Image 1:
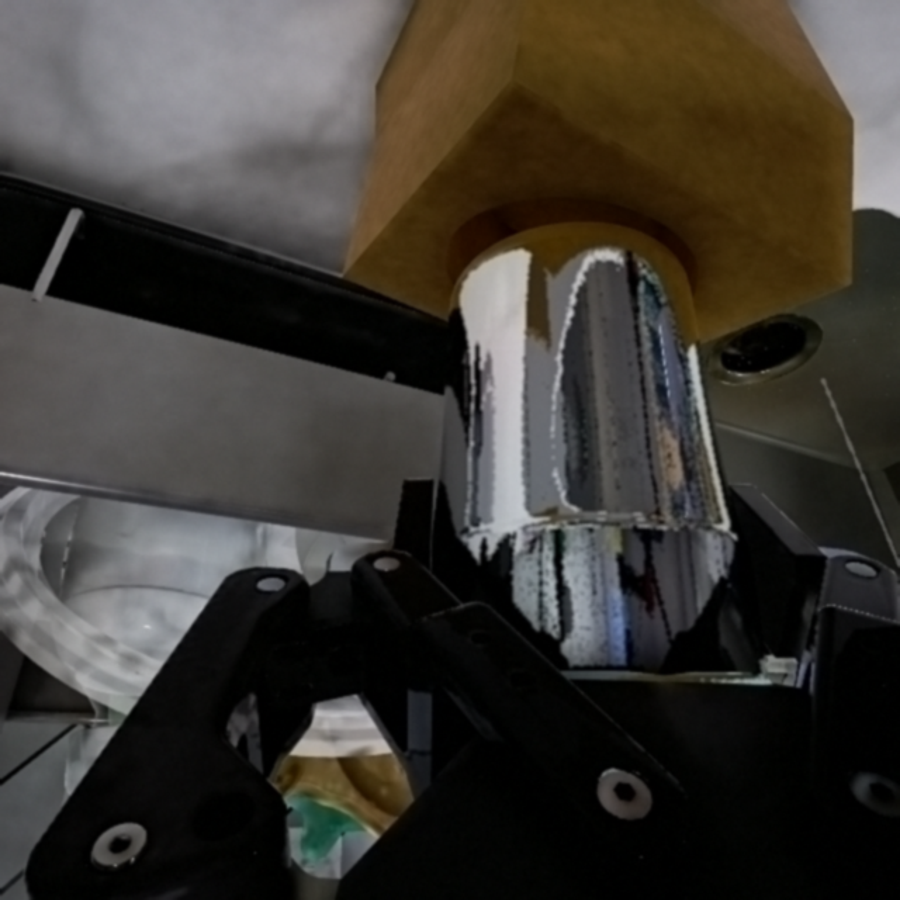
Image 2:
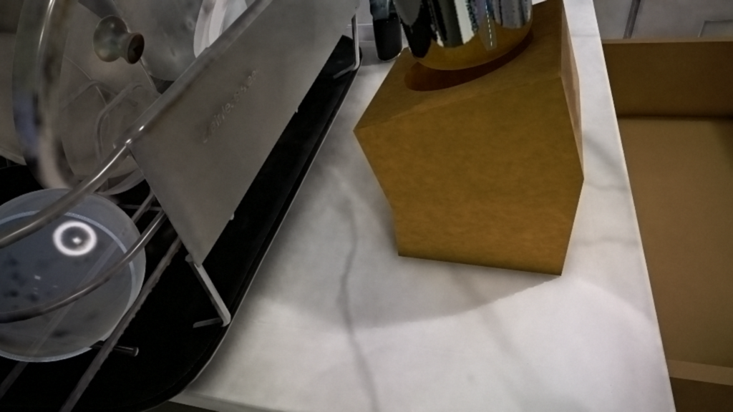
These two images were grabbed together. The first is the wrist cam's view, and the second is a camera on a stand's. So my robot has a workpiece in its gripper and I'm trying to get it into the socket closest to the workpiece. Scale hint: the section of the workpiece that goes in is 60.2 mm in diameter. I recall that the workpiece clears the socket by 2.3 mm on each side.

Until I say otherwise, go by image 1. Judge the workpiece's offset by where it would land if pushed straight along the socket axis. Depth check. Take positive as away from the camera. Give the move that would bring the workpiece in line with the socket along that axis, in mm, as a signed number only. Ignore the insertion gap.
+4.8
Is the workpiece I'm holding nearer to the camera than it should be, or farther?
It's nearer than it should be.
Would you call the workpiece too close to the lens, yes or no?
Yes
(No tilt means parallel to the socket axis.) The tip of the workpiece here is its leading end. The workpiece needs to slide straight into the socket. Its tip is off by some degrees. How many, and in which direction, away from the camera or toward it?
3 degrees, away from the camera.
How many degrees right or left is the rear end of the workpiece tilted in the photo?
10° right.
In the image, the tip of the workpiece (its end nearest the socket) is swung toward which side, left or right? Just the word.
left
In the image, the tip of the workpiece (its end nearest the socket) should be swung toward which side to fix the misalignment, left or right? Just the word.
right
